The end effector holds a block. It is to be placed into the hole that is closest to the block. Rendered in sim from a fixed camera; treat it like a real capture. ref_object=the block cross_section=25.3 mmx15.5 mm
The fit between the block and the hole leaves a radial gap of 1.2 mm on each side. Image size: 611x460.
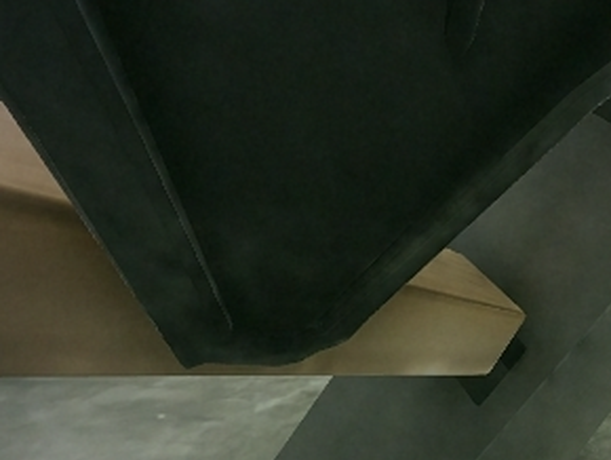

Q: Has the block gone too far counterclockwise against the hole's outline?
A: Yes
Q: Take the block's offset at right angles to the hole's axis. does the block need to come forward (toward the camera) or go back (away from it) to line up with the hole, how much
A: back, 4 mm
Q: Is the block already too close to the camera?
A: Yes
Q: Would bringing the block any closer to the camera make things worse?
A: Yes
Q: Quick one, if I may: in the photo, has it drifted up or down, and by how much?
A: Up, 6 mm
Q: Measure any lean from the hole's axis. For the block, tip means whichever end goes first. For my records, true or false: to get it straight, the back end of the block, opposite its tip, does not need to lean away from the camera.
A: True
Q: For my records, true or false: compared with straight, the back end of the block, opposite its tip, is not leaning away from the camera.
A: False
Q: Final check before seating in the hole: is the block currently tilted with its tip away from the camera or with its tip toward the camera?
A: It is tilted with its tip 7° toward the camera.
